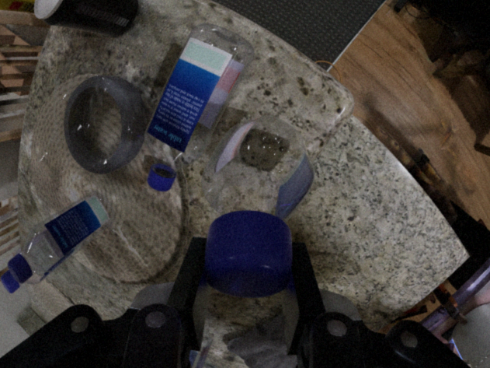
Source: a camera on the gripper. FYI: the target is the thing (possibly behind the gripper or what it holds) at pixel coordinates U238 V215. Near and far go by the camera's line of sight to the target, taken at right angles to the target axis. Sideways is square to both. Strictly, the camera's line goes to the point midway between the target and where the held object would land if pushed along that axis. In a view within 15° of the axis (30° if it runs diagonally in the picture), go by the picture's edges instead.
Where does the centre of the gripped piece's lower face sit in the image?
(249, 236)
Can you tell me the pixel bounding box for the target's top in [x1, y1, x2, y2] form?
[210, 186, 269, 240]
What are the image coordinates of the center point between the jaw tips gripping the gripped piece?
(247, 259)
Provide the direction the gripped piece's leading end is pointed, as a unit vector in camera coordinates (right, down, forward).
[0.05, -0.75, 0.66]
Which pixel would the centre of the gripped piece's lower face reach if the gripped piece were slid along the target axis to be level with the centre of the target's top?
(254, 222)
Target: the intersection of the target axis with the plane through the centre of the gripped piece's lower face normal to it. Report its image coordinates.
(232, 228)
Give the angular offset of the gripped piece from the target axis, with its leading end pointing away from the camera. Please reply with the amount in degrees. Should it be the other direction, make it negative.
-21
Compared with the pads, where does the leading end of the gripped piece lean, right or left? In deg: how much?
1 degree right
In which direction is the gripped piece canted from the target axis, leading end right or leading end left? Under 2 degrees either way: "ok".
left
